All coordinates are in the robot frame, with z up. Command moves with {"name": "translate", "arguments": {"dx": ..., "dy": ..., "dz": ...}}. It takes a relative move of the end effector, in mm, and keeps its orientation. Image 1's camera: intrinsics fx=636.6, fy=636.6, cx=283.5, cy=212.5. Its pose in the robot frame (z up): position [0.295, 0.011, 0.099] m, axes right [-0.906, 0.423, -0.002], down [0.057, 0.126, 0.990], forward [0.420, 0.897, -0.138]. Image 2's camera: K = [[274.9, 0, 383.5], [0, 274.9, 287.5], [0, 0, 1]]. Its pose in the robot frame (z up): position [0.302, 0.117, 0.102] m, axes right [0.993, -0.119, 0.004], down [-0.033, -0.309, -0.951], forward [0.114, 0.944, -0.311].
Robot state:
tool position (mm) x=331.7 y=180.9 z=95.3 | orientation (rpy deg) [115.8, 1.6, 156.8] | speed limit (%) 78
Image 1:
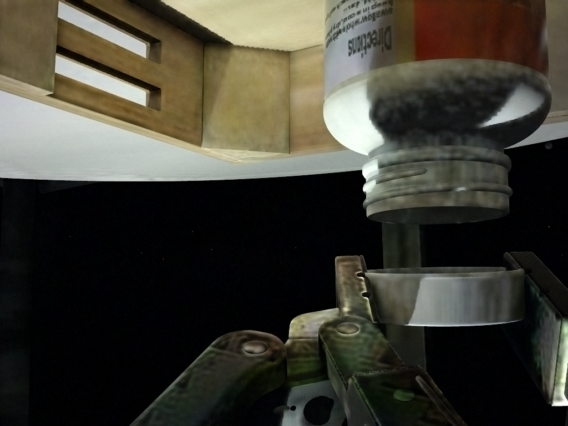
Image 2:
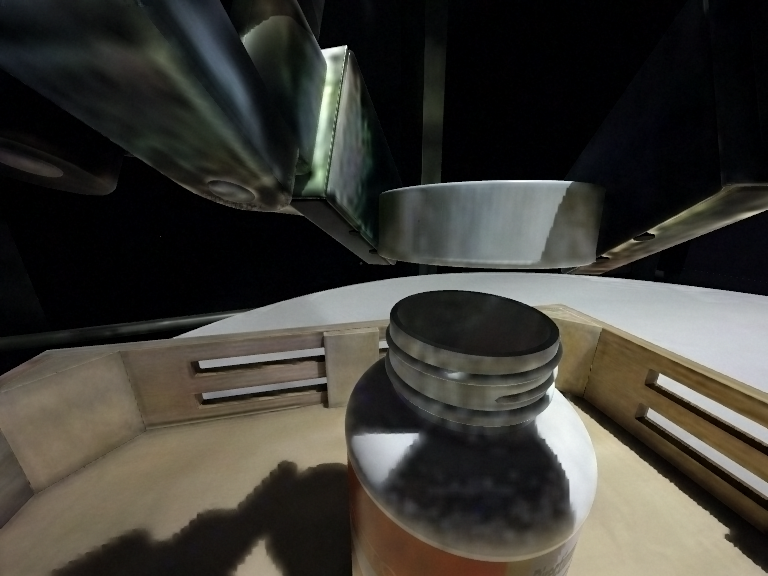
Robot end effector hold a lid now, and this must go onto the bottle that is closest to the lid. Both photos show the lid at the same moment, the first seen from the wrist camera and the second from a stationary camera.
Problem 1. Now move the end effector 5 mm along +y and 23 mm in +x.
{"name": "translate", "arguments": {"dx": 23.0, "dy": 5.0, "dz": 0.0}}
